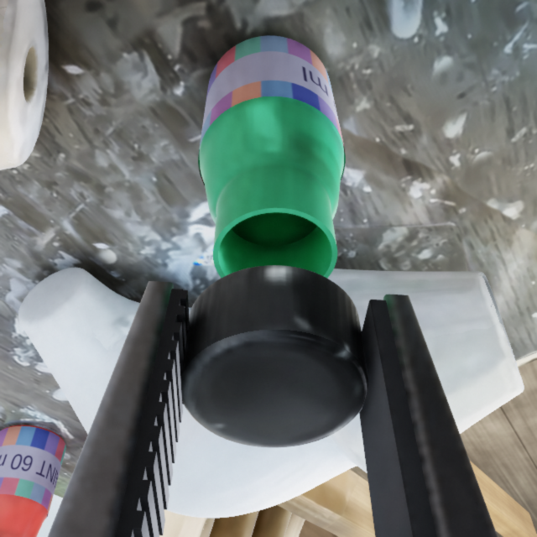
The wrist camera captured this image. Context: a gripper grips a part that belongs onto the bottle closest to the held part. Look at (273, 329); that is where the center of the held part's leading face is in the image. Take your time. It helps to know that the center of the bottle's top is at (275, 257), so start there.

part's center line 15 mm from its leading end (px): (274, 388)
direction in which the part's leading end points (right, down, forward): [0.00, -0.65, 0.76]
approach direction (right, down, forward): [-0.02, -0.69, 0.72]
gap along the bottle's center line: 17 mm
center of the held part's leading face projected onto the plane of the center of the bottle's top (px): (271, 272)
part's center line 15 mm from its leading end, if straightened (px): (275, 390)
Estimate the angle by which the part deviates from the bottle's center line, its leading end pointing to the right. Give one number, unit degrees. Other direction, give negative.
1
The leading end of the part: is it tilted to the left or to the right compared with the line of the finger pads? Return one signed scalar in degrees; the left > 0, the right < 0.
1
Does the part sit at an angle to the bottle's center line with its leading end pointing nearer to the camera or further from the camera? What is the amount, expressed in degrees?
further, 3°
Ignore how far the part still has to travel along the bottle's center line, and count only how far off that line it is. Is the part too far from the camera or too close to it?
Too far from the camera, by 5 mm.
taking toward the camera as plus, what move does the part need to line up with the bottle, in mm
+5 mm
